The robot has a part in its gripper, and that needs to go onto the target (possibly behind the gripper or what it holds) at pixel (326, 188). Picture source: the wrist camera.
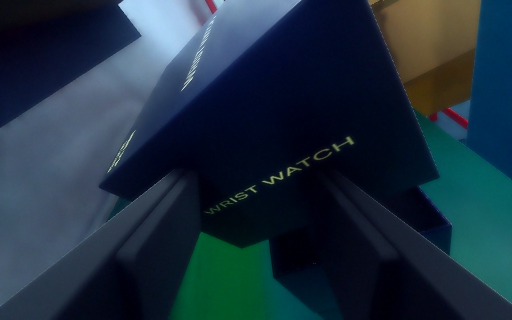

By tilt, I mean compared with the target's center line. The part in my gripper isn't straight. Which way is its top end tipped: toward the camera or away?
Toward the camera.

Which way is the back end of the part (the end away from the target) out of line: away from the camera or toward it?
Toward it

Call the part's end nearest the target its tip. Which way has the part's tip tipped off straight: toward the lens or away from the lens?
Away from the lens, by 3°.

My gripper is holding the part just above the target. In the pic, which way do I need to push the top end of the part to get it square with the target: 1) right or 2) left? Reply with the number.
1

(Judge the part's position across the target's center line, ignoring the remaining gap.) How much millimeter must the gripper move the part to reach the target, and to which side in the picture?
2 mm to the right

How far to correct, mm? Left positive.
-2 mm

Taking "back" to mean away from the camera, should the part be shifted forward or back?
forward

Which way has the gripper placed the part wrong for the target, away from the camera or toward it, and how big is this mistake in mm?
Away from the camera, 5 mm.

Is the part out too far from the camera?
Yes

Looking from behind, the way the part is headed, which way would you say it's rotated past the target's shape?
Clockwise.

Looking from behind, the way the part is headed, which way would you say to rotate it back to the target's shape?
Counterclockwise.

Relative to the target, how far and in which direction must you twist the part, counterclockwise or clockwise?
Twist it 7° counterclockwise.
